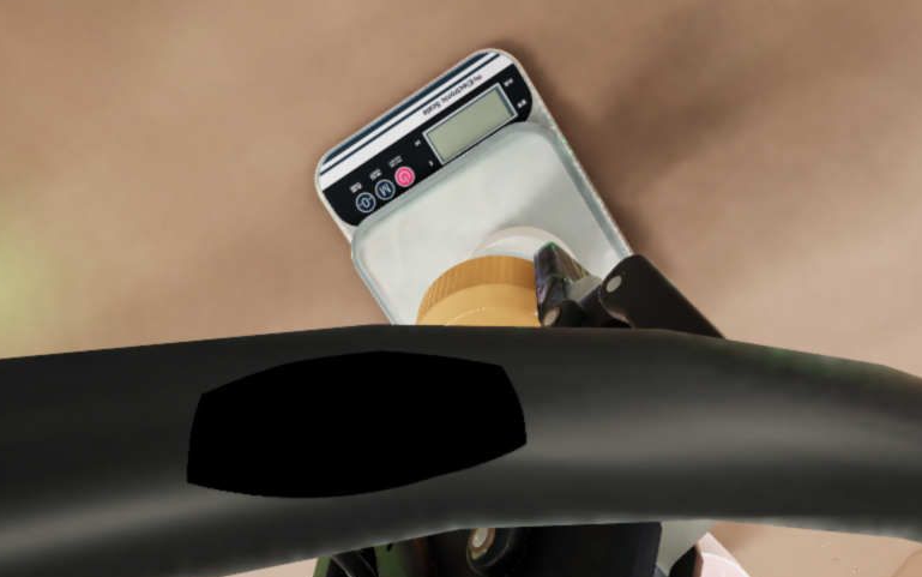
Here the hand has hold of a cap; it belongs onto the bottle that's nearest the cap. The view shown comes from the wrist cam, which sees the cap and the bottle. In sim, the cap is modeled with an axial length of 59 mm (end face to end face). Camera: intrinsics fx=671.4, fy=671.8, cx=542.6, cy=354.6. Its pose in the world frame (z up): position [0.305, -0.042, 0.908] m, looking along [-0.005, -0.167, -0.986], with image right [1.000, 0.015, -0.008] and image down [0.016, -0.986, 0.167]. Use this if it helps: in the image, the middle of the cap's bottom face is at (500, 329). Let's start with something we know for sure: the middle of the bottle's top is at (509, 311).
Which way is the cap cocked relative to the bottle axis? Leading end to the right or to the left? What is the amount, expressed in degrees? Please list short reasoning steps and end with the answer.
Leading end at (500, 329)
10 mm back along its center line: (499, 346)
If it were straight, that would be at (497, 333)
The difference has a component of 1.1 px to the right
At about 3.23 px/mm, that's 1.1 / 3.23 = 0.3 mm
Its rear end leans asin(0.3 / 10) = 2° that way, so its leading end points to the left
Answer: left, 2°

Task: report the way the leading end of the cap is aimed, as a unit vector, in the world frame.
[-0.04, 0.43, -0.90]

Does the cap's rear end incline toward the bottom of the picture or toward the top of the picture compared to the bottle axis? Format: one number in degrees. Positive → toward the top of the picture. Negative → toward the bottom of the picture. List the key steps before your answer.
Leading end at (500, 329)
10 mm back along its center line: (499, 346)
If it were straight, that would be at (497, 333)
The difference has a component of 13.8 px toward the bottom of the picture
At about 3.2 px/mm, that's 13.8 / 3.2 = 4.3 mm
Its rear end leans asin(4.3 / 10) = 25° that way, so its leading end points toward the top of the picture
Answer: -25

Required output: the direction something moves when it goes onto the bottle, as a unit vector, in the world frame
[0.00, 0.00, -1.00]

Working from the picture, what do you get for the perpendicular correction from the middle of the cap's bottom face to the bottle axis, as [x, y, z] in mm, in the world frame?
[0.4, 1.0, 0.0]

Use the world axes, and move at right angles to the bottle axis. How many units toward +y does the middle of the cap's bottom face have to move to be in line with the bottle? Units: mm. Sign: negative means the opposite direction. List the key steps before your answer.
Move to the right ≈ 0.4 mm, along [1.00, 0.02, 0.00]
Move toward the bottom of the picture ≈ -1.0 mm, along [0.02, -1.00, 0.00]
y: 0.4 × 0.02 + -1.0 × -1.0 = 1.0 mm
Answer: 1.0

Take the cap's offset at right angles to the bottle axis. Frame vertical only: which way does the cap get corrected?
Toward the top

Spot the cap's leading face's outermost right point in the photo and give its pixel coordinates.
(582, 327)

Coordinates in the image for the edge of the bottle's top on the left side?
(445, 311)

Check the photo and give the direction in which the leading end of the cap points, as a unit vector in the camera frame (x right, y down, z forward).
[-0.03, -0.57, 0.82]

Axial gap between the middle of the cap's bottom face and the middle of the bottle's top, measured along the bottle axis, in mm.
Hard to tell from nearly end-on: about 37 to 64 mm. A look from the side would help.

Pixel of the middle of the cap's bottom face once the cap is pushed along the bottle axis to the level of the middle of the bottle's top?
(508, 314)

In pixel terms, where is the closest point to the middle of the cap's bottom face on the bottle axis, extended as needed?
(501, 326)
